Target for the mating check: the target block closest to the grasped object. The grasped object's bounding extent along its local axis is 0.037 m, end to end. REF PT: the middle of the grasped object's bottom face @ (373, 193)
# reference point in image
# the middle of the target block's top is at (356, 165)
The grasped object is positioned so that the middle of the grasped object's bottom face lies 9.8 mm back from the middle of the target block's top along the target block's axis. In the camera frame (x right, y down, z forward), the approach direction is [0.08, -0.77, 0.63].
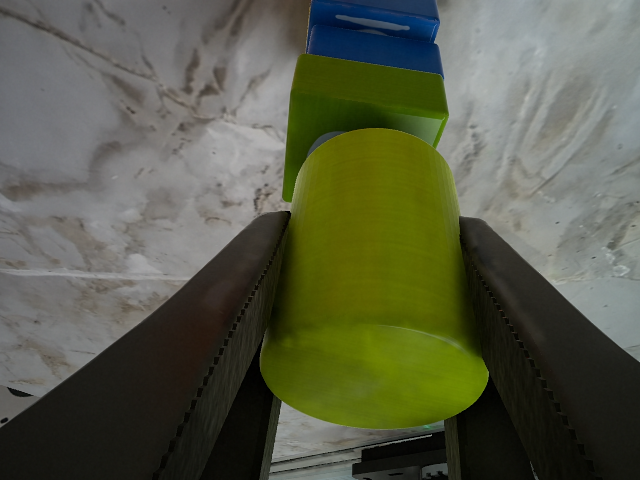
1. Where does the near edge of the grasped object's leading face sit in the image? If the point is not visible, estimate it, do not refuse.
(376, 124)
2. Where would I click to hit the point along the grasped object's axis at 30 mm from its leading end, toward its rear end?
(371, 334)
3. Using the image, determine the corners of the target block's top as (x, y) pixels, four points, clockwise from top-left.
(289, 91), (451, 113), (409, 222), (282, 205)
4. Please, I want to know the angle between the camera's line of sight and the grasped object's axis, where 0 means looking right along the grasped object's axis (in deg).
39 degrees
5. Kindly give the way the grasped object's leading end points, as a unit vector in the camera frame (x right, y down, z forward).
[0.09, -0.71, 0.70]
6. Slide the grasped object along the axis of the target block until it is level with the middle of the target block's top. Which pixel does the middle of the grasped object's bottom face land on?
(373, 158)
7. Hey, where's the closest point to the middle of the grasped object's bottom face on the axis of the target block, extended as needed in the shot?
(355, 200)
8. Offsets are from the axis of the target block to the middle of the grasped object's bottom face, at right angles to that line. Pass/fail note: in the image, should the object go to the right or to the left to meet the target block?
To the left
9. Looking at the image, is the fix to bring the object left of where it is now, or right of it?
The fix is to bring it left.
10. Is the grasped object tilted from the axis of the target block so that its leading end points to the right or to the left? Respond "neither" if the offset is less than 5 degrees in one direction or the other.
neither
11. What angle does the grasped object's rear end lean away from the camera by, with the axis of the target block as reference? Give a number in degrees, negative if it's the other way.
-5
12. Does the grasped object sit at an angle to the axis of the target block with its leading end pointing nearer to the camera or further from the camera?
further
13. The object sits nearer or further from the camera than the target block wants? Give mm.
Nearer, 1.7 mm.
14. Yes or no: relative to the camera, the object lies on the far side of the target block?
No
